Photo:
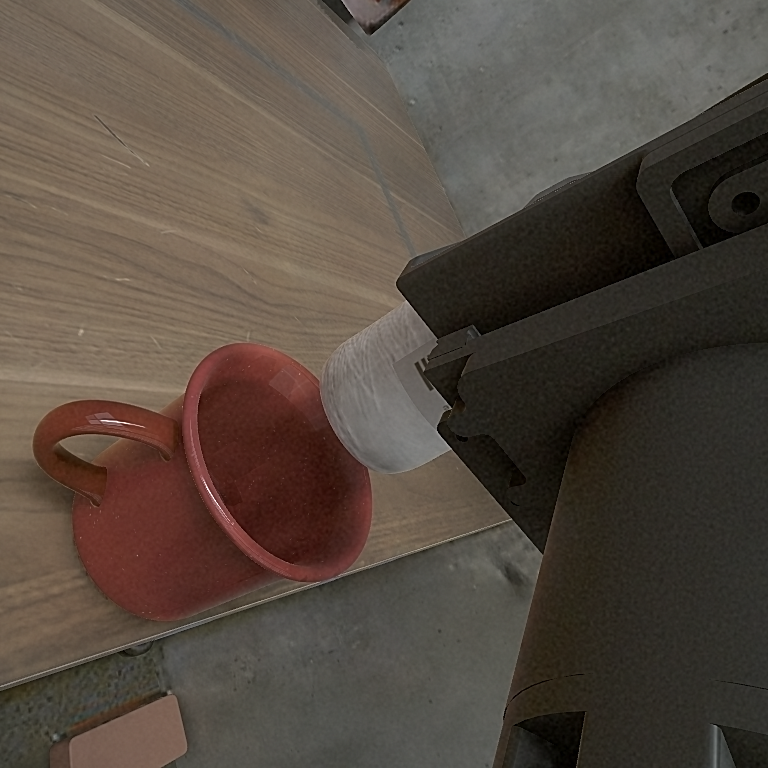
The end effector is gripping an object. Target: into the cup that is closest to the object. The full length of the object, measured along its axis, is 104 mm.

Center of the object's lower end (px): (355, 418)
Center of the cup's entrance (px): (293, 452)
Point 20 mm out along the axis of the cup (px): (333, 430)
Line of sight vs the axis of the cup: 53°
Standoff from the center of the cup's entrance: 30.0 mm
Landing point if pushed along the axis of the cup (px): (294, 452)
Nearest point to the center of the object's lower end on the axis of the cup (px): (354, 419)
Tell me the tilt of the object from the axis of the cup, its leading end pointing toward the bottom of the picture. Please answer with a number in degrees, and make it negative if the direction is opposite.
1
